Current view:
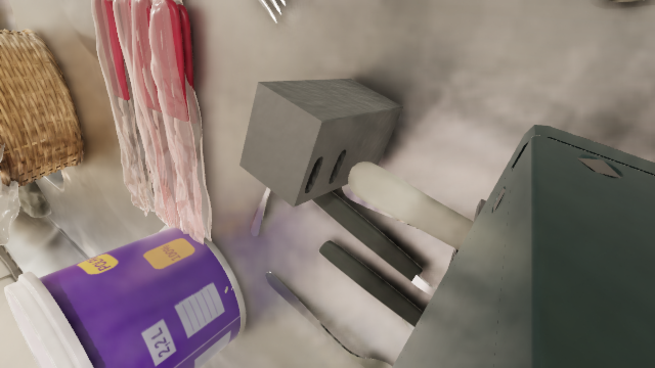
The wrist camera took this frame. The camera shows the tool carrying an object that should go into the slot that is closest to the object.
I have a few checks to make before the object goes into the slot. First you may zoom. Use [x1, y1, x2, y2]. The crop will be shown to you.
[300, 70, 480, 250]
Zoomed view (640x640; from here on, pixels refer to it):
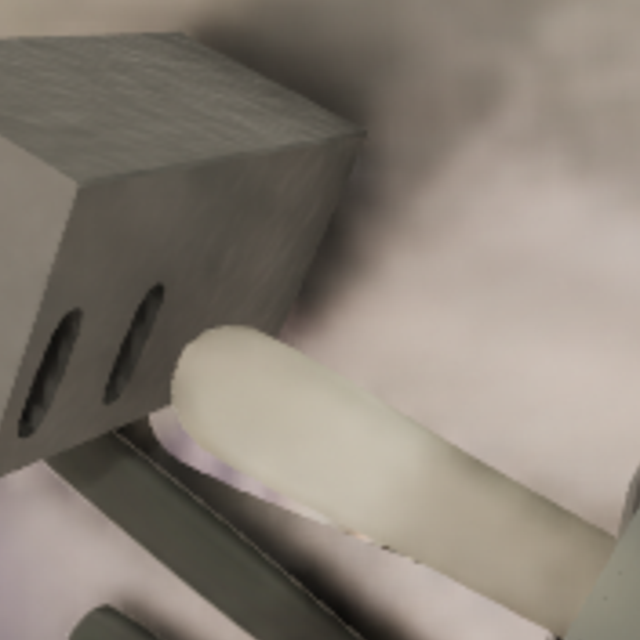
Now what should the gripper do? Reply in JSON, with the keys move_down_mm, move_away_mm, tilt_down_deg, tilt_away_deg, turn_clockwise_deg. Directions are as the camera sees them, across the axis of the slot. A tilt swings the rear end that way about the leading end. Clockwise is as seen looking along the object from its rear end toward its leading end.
{"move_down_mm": 1.5, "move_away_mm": 3.9, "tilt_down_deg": 4, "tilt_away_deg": -1, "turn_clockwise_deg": 0}
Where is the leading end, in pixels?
[178, 363]
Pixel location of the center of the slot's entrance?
[133, 345]
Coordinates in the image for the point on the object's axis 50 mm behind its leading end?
[513, 548]
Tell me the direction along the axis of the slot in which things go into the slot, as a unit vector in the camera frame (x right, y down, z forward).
[-0.74, -0.53, 0.42]
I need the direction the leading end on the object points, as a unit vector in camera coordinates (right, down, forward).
[-0.79, -0.47, 0.40]
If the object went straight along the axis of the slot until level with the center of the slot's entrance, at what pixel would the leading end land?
[129, 330]
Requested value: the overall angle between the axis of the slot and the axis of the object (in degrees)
5°
